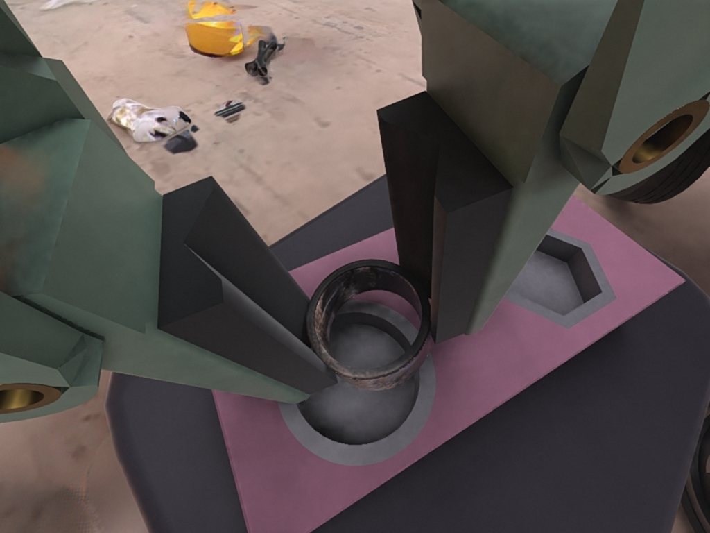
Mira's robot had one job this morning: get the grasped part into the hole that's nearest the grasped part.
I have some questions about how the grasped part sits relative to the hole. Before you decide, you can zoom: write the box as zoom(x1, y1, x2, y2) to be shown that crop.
zoom(200, 130, 560, 490)
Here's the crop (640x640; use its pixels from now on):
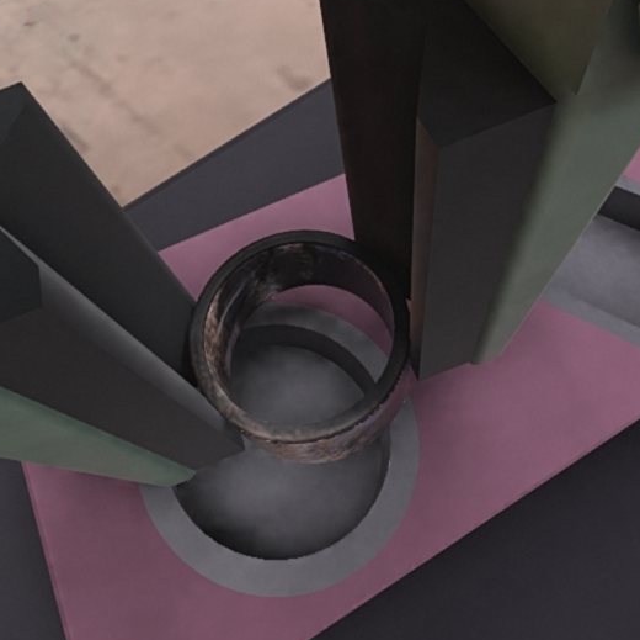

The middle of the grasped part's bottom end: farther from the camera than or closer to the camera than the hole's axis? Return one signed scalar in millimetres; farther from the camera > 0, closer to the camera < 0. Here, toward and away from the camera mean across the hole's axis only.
10

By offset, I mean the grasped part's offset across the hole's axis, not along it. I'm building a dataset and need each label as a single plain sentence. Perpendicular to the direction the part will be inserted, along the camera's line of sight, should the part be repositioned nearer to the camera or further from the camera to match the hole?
It should be repositioned nearer to the camera.

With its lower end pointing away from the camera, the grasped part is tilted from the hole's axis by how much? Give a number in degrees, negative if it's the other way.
4

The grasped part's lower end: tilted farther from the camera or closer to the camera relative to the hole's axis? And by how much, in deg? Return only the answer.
Farther, 4°

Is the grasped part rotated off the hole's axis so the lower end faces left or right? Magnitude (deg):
Right, 11°

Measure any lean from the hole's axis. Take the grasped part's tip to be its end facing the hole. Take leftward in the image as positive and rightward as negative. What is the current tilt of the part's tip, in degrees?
-11°

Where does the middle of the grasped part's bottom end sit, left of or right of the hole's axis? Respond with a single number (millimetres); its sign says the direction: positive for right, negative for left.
4
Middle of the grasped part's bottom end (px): x=310, y=359
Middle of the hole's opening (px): x=276, y=428
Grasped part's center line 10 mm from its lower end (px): x=300, y=336
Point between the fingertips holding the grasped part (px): x=304, y=343
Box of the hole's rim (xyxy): [162, 324, 390, 560]
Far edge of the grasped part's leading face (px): x=315, y=273
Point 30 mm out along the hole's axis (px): x=276, y=349
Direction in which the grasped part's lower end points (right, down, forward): [0.20, 0.50, 0.85]
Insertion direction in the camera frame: [0.00, 0.55, 0.83]

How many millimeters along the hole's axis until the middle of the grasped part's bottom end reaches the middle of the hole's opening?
Hard to tell from nearly end-on: roughly 0 to 5 mm. A look from the side would help.
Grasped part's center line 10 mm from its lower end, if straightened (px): x=314, y=332
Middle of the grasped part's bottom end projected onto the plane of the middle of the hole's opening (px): x=309, y=368
